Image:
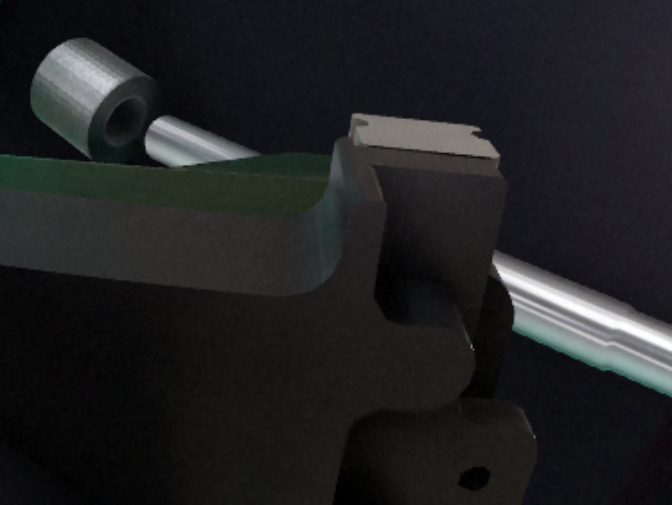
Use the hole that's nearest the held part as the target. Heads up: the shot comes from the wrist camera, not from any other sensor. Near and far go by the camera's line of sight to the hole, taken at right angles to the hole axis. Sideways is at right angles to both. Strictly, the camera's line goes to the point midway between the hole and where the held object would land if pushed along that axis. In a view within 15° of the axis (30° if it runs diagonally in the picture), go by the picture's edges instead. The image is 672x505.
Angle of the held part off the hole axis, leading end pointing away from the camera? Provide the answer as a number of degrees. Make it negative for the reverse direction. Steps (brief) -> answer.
If it were straight, the held part would be seen about 55° from end-on
It's seen about 43° from end-on
Its back end leans 55 - 43 = 12° nearer to the camera, so its leading end points further from the camera
Answer: 12

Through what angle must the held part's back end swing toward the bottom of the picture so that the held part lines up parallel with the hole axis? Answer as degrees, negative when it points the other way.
7

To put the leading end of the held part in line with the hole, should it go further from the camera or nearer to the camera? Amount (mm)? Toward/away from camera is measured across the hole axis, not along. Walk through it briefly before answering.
Leading end at [160, 136], hole at [126, 122]
Gap along the axis ≈ 6.8 mm
Pushed straight in, it lands at [139, 122]
Its miss has a component of 11.2 px further from the camera
Scale that way ≈ 2.79 px/mm
Offset = 11.2 / 2.79 = 4.0 mm
Answer: 4.0 mm nearer
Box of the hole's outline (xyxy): [105, 97, 146, 146]
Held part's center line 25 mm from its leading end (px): [240, 172]
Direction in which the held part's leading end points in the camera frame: [-0.72, -0.27, 0.63]
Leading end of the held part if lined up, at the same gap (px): [147, 136]
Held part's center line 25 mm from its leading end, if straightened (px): [245, 194]
